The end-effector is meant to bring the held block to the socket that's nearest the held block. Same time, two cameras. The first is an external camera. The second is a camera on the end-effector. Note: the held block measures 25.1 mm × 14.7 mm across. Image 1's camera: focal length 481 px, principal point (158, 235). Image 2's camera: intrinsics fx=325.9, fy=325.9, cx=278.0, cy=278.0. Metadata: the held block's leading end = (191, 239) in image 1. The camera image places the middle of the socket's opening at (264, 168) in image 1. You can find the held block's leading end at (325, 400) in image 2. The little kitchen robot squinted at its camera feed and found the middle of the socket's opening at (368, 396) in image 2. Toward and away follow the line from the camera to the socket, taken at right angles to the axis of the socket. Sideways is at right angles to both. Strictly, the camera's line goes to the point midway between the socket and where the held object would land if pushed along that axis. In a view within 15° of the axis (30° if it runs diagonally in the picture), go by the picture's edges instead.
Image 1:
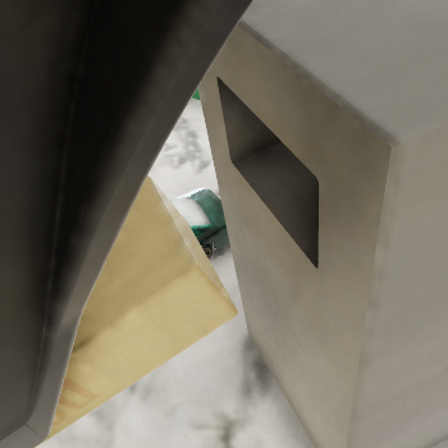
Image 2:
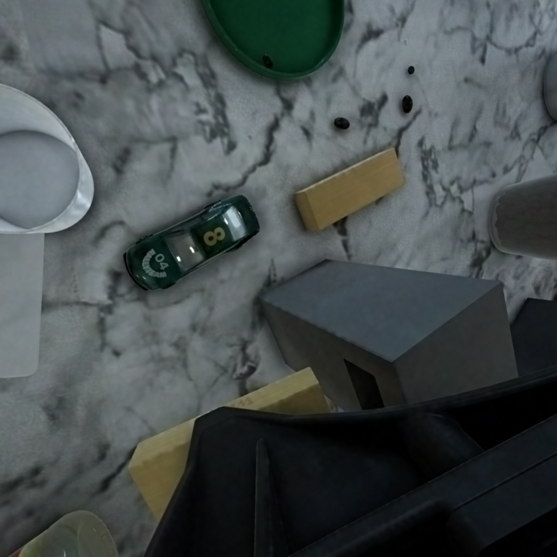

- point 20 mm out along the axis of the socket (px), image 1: (141, 223)
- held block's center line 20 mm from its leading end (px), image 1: (95, 306)
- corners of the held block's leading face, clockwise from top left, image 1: (147, 172), (187, 221), (241, 314), (196, 264)
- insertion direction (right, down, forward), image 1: [0.91, -0.41, 0.06]
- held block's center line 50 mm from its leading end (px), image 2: (206, 454)
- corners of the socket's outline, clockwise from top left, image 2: (343, 358), (374, 375), (394, 436), (363, 413)
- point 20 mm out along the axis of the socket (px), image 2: (327, 427)
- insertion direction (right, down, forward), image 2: [0.83, -0.44, 0.33]
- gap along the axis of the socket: 13.3 mm
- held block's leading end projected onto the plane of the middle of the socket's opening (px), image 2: (350, 382)
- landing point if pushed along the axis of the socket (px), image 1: (264, 206)

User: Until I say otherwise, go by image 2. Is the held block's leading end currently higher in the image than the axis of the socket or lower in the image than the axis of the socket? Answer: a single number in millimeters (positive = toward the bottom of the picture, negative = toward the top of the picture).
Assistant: -7.9

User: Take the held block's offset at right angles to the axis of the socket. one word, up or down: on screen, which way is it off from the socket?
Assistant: up

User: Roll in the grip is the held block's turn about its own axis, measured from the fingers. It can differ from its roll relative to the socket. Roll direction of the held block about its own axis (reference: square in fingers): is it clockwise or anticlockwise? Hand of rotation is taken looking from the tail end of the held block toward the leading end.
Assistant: anticlockwise

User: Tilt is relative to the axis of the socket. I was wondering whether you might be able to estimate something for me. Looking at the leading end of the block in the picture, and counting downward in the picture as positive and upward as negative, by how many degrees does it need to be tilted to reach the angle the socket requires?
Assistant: -11°

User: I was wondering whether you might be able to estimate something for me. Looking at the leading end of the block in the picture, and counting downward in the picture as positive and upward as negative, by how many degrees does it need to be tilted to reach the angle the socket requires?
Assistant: -11°

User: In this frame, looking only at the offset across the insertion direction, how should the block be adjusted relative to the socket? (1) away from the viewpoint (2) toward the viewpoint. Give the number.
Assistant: 2

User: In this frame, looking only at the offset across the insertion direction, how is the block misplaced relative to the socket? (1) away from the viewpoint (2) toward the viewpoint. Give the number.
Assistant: 1

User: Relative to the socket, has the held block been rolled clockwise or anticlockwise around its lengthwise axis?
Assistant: anticlockwise

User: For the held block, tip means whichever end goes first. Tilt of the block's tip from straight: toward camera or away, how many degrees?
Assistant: Toward, 12°

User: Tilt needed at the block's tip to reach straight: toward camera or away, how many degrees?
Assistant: Away, 12°

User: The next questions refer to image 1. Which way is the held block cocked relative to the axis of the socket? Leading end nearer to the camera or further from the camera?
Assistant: nearer

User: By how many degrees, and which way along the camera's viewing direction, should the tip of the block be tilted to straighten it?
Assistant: 12° away from the camera

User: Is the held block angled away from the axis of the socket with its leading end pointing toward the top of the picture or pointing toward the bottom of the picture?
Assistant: up

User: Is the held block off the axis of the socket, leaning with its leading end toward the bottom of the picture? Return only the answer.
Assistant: no

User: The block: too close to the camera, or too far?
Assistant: Too far

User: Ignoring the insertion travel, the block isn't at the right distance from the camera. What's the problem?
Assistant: It's too far from the camera.

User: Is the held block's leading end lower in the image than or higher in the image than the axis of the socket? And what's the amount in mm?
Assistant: lower, 5.4 mm
